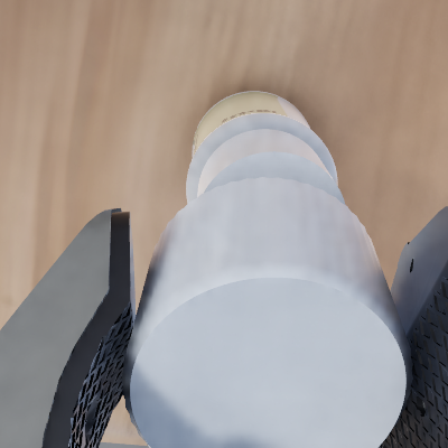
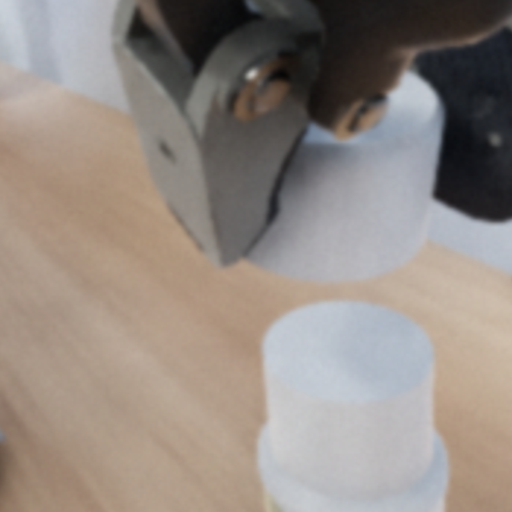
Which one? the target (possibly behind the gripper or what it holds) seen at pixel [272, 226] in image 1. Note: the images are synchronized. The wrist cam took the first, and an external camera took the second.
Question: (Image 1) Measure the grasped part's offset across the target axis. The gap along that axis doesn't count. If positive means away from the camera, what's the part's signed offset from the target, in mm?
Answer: -2.7 mm

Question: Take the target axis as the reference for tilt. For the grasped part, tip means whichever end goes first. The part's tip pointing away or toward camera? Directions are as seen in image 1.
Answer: toward

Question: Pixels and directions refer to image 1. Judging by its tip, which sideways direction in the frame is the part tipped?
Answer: Right

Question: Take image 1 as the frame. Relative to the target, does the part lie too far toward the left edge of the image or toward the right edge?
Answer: It lies too far toward the left edge.

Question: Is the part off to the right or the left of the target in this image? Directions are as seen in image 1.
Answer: The left

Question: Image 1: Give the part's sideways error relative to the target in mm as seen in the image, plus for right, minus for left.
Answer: -3.3 mm
